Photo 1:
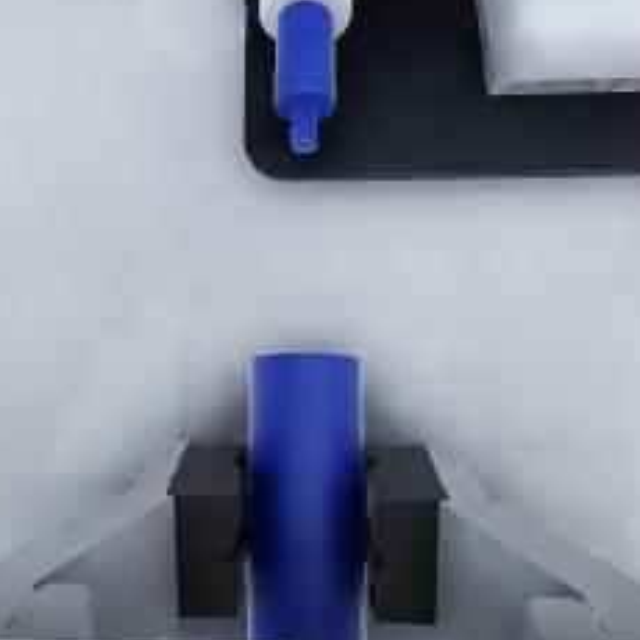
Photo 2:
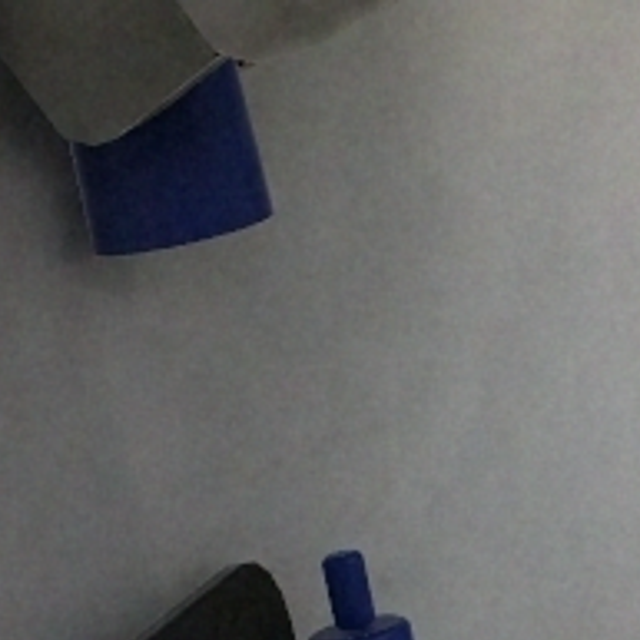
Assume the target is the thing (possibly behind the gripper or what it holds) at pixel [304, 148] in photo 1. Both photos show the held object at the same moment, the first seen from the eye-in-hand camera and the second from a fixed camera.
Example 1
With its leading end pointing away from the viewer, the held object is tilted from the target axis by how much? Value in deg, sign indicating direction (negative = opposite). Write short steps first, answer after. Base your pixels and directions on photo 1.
Leading end at (305,360)
30 mm back along its center line: (306,560)
If it were straight, that would be at (307,559)
The difference has a component of 0.3 px toward the viewer
At about 1.63 px/mm, that's 0.3 / 1.63 = 0.2 mm
Its back end leans asin(0.2 / 30) = 0° that way
=> 0

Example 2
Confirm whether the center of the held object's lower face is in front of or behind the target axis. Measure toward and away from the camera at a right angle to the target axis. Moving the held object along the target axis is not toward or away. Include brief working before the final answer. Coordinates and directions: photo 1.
Photo 1: leading end at (305,360), target at (304,148)
Photo 2: leading end at (183,232), target at (340,552)
Let g be the gap along the axis, d the offset away from photo 1's camera, and s the offset to the right in photo 1
s ≈ 0.0 mm
In photo 1 it looks 35.3 mm out along the axis: 0.88 g + 0.48 d = 35.3
In photo 2 it looks -8.0 mm across the axis (right is positive): -0.93 d - 0.38 s = -8.0
Solving: g = 35.4 mm, d = 8.6 mm
=> behind
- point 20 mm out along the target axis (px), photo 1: (304,258)
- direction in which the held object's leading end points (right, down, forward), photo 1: [0.01, -0.95, 0.31]
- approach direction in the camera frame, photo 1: [0.01, -0.95, 0.30]
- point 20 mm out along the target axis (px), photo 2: (296,365)
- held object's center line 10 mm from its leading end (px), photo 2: (161,136)
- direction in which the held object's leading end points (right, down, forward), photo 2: [0.21, 0.95, 0.22]
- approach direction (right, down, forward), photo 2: [0.21, 0.95, 0.23]
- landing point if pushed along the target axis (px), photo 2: (264,564)
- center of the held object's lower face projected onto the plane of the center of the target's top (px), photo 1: (304,170)

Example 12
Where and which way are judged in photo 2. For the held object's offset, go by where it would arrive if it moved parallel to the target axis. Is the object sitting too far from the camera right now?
Yes

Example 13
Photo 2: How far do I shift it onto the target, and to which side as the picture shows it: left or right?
8.0 mm to the right
